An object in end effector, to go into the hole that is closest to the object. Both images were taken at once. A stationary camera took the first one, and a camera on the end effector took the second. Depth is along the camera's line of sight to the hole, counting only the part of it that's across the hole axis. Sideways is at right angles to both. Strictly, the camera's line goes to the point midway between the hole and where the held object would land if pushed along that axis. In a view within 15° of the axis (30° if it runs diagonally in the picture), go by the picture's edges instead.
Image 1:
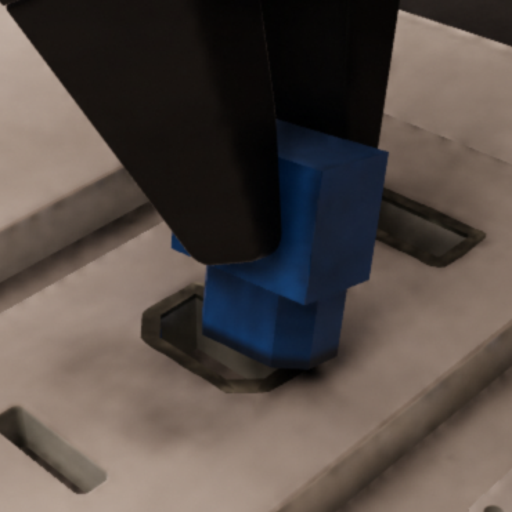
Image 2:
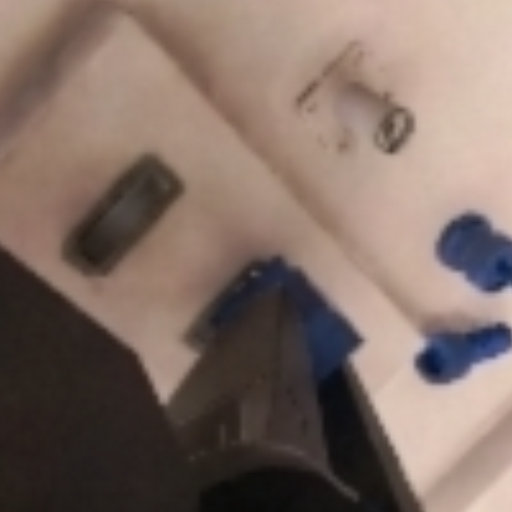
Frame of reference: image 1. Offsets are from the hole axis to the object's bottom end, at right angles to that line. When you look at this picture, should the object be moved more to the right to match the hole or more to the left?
left
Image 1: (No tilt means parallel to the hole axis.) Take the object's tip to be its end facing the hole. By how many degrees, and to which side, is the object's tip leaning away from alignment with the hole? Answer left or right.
5 degrees, left
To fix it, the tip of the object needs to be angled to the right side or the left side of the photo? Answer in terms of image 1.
It needs to be angled to the right side.
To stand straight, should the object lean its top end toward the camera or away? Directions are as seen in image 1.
toward
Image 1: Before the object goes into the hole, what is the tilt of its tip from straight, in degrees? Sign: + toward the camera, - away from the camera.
+13°
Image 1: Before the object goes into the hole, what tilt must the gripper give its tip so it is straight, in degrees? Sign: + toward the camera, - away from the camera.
-13°
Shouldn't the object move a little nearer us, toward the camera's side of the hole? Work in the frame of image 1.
No
